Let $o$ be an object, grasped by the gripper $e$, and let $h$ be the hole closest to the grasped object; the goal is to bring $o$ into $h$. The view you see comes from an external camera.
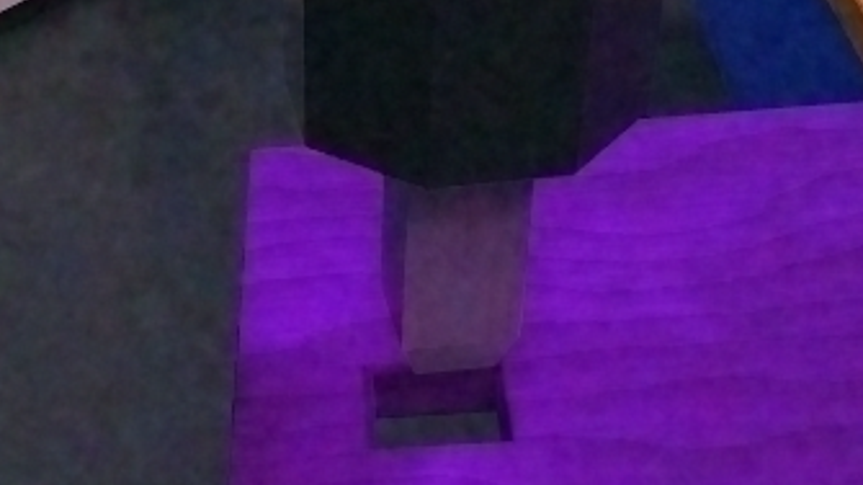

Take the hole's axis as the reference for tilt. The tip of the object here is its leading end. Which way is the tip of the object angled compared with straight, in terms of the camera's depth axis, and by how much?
Away from the camera, 2°
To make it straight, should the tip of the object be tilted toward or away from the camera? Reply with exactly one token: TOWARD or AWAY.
TOWARD
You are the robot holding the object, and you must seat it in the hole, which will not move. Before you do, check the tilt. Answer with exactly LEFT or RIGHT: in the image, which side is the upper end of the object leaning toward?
RIGHT
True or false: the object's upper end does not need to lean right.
true
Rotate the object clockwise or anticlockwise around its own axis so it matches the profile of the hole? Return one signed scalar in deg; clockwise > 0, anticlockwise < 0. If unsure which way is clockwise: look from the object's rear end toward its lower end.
9
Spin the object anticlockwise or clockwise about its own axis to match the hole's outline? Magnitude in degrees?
Clockwise, 9°
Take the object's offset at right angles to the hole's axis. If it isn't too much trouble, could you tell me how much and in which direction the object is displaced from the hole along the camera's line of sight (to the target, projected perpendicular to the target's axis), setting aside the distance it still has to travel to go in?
2.8 mm away from the camera
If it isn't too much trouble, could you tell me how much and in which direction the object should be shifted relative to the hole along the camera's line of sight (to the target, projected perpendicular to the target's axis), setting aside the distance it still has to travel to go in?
2.8 mm toward the camera
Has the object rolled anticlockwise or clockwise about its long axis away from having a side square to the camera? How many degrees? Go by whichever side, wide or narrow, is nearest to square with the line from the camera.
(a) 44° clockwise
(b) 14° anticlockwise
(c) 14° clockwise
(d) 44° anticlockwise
b
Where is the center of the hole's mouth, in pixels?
(438, 399)
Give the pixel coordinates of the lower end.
(446, 347)
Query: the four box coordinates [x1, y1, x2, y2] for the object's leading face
[391, 315, 503, 380]
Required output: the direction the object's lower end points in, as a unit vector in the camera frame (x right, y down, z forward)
[0.05, 0.75, 0.66]
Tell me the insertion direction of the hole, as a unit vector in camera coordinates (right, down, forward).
[0.11, 0.77, 0.63]
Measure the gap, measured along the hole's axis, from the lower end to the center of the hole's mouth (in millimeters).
3.5 mm
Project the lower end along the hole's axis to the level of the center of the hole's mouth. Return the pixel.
(447, 380)
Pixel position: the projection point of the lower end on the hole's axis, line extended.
(436, 366)
